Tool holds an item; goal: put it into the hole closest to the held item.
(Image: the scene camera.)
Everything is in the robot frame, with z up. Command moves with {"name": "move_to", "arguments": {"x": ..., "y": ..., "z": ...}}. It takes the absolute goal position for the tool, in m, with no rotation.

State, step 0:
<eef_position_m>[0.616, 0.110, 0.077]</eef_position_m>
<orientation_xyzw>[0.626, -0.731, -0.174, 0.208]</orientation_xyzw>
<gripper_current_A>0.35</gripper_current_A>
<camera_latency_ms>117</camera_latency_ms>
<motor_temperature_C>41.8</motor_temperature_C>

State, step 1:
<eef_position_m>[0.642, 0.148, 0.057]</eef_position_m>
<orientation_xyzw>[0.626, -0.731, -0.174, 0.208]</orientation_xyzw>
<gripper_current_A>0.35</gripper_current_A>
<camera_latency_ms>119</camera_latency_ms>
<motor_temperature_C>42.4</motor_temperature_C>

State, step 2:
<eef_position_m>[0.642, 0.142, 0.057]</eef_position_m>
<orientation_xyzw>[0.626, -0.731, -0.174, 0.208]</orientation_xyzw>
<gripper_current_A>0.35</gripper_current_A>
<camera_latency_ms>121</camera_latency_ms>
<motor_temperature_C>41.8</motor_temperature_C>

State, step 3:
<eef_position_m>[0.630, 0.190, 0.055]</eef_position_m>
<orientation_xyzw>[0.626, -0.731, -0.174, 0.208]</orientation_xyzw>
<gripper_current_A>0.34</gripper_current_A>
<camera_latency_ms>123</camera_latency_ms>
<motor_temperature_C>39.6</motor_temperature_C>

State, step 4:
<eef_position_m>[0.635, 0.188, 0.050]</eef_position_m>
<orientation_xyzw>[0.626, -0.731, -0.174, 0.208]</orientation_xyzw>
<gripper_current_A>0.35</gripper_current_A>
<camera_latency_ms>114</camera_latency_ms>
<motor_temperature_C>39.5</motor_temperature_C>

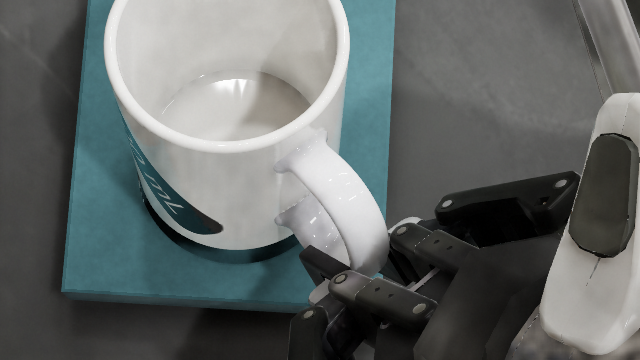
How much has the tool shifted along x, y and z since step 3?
[0.005, -0.002, -0.005]
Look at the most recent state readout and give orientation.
[0.626, -0.731, -0.174, 0.208]
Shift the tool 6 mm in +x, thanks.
{"name": "move_to", "arguments": {"x": 0.641, "y": 0.188, "z": 0.050}}
